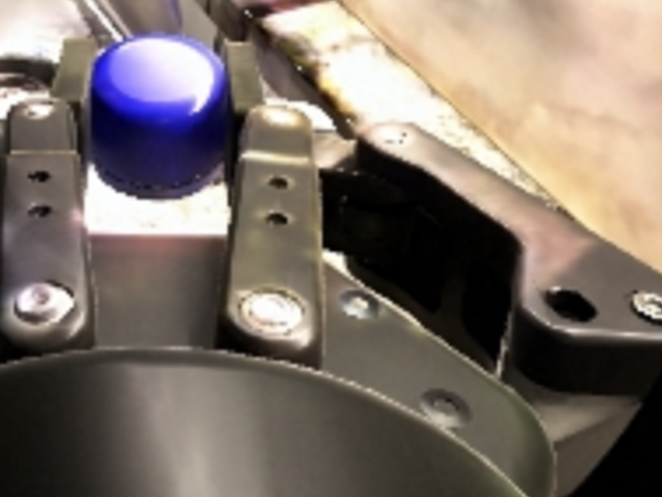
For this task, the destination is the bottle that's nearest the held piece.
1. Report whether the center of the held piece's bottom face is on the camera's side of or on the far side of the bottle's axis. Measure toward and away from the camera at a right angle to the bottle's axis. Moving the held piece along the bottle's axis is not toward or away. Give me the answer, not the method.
far side
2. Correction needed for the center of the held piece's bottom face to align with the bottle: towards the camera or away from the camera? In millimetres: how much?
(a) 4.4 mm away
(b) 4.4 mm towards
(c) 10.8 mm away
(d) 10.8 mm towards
b
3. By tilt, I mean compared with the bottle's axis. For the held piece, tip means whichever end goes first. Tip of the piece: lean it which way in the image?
Left
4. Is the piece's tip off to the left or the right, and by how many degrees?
The right, 8°
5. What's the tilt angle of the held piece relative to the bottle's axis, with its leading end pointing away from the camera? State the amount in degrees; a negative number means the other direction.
0
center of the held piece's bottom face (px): (158, 150)
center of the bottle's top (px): (143, 198)
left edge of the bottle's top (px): (88, 189)
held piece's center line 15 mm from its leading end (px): (157, 100)
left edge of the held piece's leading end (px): (91, 145)
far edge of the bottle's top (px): (150, 159)
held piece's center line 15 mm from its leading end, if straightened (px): (166, 101)
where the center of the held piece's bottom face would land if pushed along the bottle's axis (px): (152, 185)
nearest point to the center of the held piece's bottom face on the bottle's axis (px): (149, 163)
